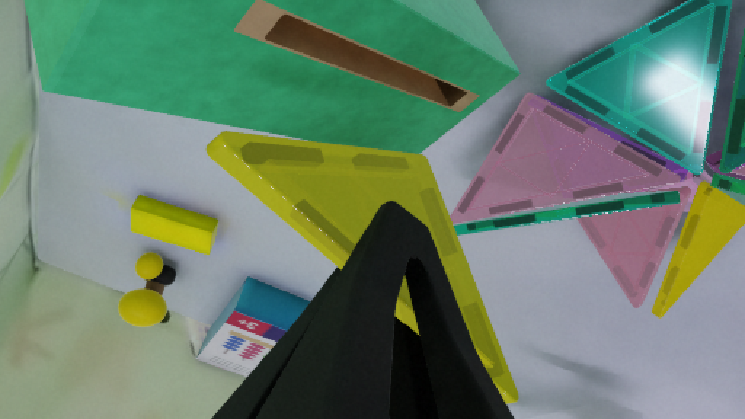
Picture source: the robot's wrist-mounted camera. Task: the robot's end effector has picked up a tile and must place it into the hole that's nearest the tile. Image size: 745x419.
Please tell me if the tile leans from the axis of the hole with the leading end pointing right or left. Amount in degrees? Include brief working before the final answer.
Leading end at (338, 149)
50 mm back along its center line: (409, 354)
If it were straight, that would be at (426, 347)
The difference has a component of 21.0 px left
At about 4.7 px/mm, that's 21.0 / 4.7 = 4.5 mm
Its rear end leans asin(4.5 / 50) = 5° that way, so its leading end points right
So: right, 5 deg
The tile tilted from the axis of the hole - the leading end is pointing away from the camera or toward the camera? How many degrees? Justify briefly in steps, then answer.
If it were straight, the tile would be seen about 62° from end-on
It's seen about 69° from end-on
Its rear end leans 69 - 62 = 7° away from the camera, so its leading end points toward the camera
So: toward, 7 deg
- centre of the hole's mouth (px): (386, 71)
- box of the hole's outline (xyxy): [263, 13, 468, 107]
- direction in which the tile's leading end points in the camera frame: [-0.32, -0.92, 0.22]
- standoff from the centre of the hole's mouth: 15.3 mm
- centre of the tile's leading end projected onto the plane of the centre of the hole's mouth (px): (317, 100)
